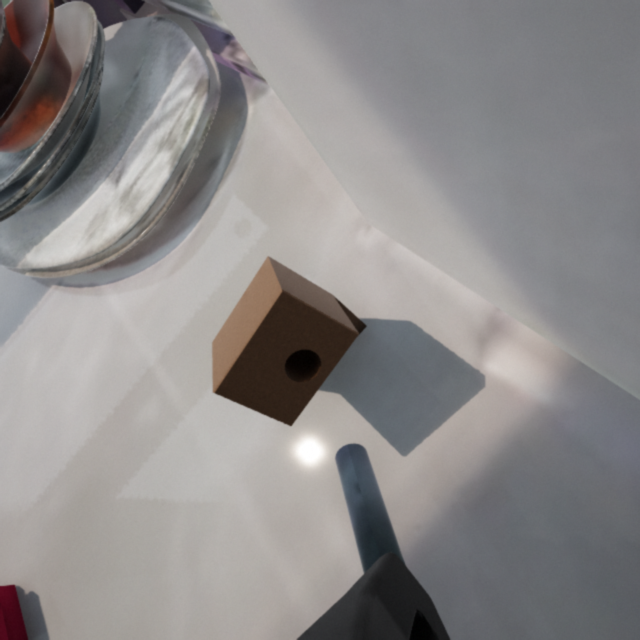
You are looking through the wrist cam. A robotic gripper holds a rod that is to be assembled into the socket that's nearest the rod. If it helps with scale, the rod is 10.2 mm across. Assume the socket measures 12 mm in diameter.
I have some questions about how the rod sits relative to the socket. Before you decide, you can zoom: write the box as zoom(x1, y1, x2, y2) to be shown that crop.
zoom(200, 310, 480, 590)
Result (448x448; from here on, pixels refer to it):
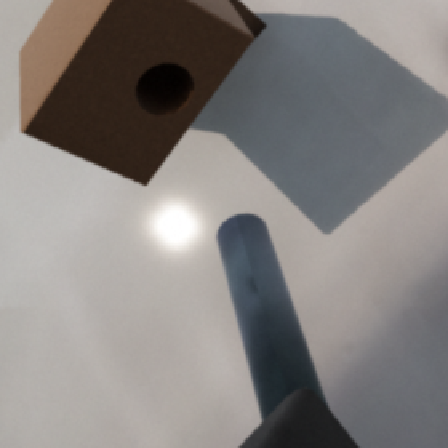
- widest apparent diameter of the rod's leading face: 53 px
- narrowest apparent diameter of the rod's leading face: 36 px
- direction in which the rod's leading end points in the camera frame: [-0.16, -0.49, 0.85]
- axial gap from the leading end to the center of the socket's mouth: 18.6 mm
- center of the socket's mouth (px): (165, 89)
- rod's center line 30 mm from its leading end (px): (282, 371)
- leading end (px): (240, 229)

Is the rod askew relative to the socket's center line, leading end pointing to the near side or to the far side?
near side

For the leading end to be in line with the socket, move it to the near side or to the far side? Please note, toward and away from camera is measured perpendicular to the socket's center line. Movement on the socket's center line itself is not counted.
near side

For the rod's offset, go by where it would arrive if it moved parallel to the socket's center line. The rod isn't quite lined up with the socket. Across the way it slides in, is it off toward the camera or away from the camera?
away

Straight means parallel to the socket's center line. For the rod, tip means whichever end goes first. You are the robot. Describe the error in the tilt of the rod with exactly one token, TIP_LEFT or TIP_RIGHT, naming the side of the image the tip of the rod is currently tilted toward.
TIP_RIGHT

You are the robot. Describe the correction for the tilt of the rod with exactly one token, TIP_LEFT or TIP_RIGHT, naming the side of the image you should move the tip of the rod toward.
TIP_LEFT
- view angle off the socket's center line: 31.6 degrees
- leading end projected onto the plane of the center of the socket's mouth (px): (217, 172)
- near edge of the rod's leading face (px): (233, 212)
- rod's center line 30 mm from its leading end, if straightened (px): (293, 356)
